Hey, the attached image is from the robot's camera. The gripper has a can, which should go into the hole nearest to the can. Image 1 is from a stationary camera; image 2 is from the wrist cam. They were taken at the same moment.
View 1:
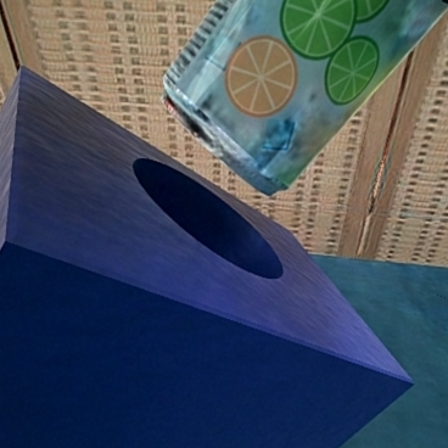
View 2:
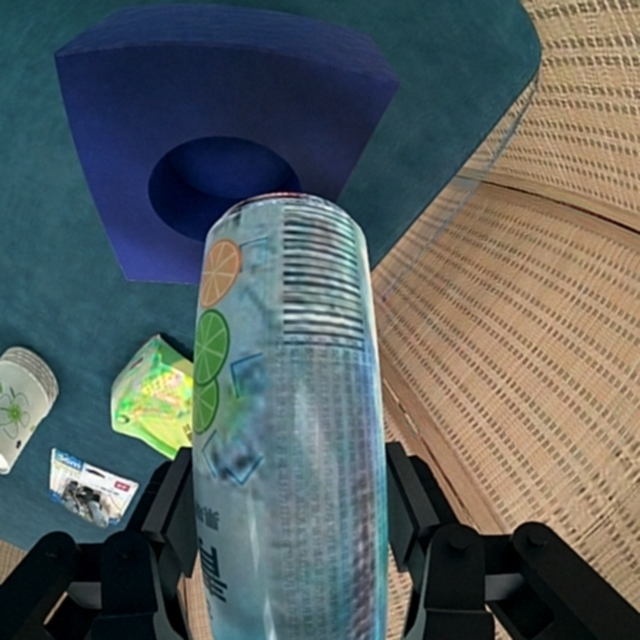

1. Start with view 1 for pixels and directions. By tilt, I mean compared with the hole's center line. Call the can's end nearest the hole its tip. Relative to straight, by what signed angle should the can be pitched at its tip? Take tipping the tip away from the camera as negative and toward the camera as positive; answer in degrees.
-2°
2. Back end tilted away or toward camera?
away
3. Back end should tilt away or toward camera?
toward
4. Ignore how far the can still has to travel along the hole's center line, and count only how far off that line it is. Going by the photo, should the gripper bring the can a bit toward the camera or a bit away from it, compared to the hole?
A bit toward the camera, 20.7 mm.
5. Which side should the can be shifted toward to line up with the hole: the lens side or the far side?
the lens side
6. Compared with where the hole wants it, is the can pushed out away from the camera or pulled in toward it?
Pushed out
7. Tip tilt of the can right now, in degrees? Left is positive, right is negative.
+3°
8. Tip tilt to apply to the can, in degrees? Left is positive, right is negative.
-3°
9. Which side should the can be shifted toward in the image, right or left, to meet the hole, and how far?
Right, 11.9 mm
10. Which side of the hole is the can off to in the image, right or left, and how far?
Left, 11.9 mm
